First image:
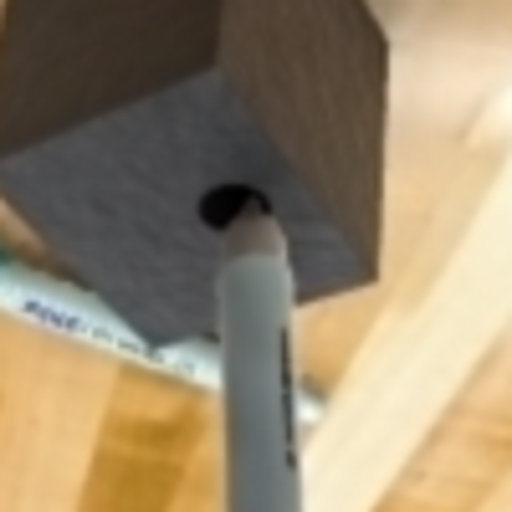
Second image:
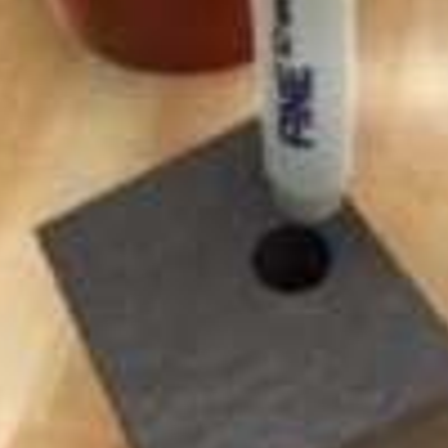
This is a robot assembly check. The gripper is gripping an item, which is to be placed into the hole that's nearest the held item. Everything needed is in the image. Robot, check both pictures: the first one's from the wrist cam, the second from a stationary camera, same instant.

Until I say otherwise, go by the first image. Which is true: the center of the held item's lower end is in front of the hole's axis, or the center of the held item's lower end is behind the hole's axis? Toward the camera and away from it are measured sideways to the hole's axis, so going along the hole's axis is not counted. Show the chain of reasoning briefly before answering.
The first image: leading end at [251, 197], hole at [234, 209]
The second image: leading end at [309, 225], hole at [291, 258]
Let g be the gap along the axis, d the offset away from the first image's camera, and s the offset to the right in the first image
s ≈ 2.4 mm
In the first image it looks -1.9 mm out along the axis: 0.75 g + 0.66 d = -1.9
In the second image it looks 3.9 mm out along the axis: 0.53 g - 0.82 d - 0.23 s = 3.9
Solving: g = 1.4 mm, d = -4.5 mm
Final answer: in front
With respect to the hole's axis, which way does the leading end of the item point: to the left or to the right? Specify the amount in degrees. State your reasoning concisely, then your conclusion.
Leading end at [251, 197]
30 mm back along its center line: [258, 366]
If it were straight, that would be at [235, 366]
The difference has a component of 23.0 px to the right
At about 7.31 px/mm, that's 23.0 / 7.31 = 3.1 mm
Its rear end leans asin(3.1 / 30) = 6° that way, so its leading end points to the left
Final answer: 6° left
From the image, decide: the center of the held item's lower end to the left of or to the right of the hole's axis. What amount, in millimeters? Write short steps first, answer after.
Leading end at [251, 197], hole at [234, 209]
Gap along the axis ≈ 1.4 mm
Pushed straight in, it lands at [252, 189]
Its miss has a component of 16.0 px to the right
Scale that way ≈ 6.76 px/mm
Offset = 16.0 / 6.76 = 2.4 mm
Final answer: 2.4 mm right
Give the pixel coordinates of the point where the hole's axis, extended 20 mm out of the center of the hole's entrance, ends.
[223, 317]
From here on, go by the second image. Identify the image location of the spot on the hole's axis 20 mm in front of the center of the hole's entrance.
[269, 174]
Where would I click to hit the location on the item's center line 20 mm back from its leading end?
[306, 138]
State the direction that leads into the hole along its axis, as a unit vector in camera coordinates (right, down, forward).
[0.32, 0.66, 0.68]
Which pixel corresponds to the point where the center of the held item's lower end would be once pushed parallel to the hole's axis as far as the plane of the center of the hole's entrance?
[310, 230]
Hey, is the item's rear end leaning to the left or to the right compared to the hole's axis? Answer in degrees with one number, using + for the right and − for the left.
6
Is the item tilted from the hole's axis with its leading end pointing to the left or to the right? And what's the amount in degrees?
6° left
